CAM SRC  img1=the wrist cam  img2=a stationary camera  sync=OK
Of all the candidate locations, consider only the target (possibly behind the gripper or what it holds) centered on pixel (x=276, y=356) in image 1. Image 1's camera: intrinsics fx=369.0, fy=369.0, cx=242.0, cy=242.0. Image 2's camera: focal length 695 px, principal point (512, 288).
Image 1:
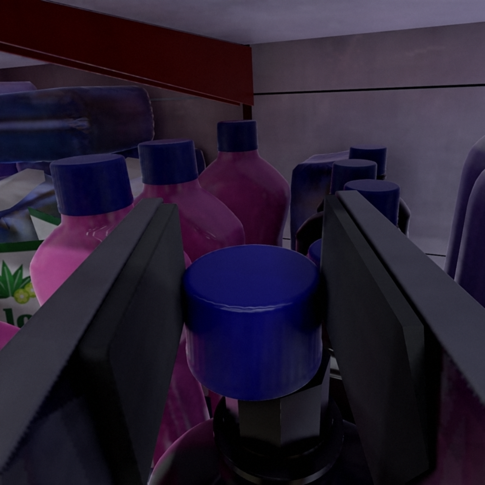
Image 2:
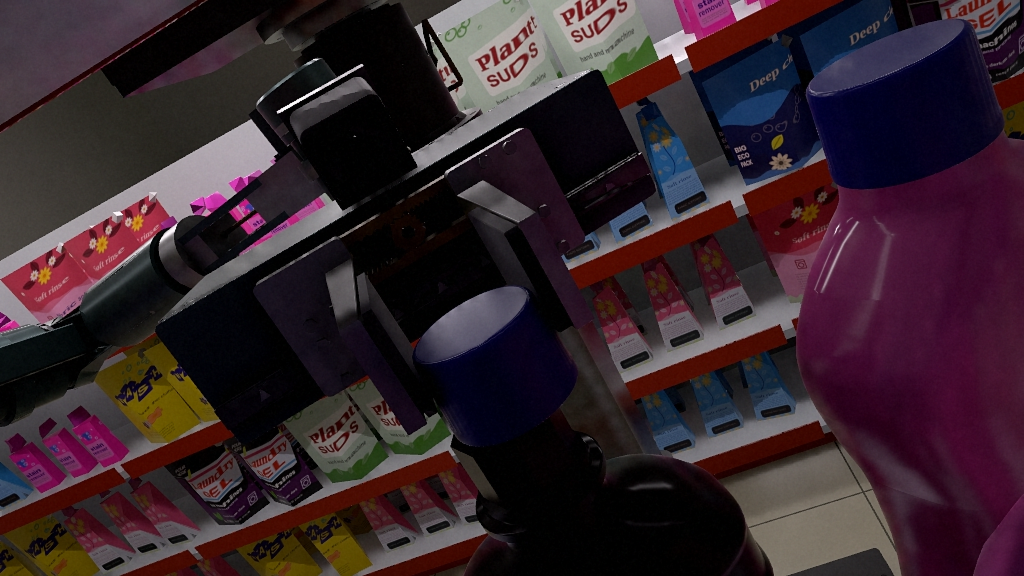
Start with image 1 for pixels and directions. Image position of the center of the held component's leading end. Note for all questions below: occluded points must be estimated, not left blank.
(253, 349)

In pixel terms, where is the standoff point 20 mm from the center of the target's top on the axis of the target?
(275, 273)

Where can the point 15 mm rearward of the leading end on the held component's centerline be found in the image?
(251, 288)

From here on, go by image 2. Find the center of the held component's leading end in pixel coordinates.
(515, 397)

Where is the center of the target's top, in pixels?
(499, 416)

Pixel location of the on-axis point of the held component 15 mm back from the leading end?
(479, 339)

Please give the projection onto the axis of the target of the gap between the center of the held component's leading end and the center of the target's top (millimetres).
1.9 mm

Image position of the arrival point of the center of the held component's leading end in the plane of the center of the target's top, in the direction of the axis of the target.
(519, 404)

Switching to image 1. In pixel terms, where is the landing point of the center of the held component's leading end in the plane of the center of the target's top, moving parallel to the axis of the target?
(254, 356)

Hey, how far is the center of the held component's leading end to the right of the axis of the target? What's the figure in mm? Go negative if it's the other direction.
-4.8

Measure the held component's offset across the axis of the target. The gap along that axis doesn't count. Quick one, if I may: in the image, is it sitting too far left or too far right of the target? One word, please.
left

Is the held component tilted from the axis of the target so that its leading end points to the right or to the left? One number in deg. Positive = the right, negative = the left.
0

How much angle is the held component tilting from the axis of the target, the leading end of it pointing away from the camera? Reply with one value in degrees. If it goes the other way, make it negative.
1

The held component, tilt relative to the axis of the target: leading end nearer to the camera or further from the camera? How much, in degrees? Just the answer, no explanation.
Further, 1 degree
